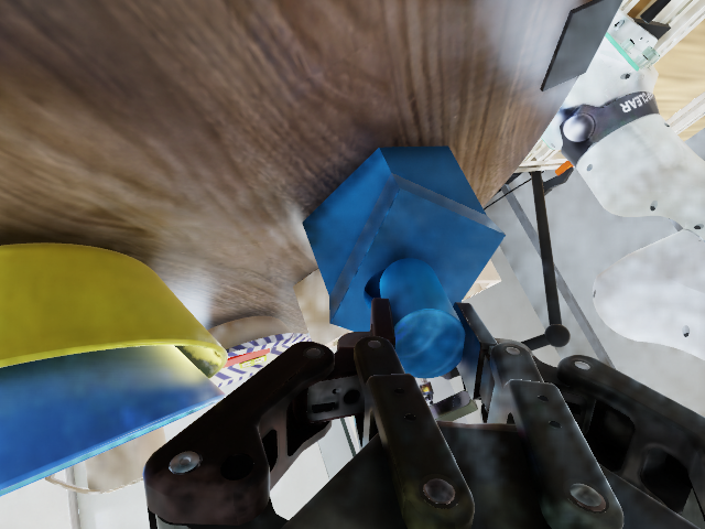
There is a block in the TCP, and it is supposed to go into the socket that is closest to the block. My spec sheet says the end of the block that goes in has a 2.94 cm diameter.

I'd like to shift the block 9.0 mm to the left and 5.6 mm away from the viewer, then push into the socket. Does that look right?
Not yet. Swing the block's back end 9 deg away from the viewer, pivoting on its leading end. Then make that move, and push it straight in.

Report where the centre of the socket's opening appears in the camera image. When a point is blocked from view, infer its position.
(392, 293)

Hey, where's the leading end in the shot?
(408, 285)

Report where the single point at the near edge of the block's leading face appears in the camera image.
(400, 258)

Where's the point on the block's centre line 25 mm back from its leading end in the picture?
(414, 305)

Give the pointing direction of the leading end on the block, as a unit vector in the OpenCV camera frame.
[0.01, -0.32, 0.95]

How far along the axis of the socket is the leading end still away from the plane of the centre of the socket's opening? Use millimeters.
5.4 mm

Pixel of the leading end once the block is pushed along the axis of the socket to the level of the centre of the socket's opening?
(406, 279)

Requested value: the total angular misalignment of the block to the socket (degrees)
9
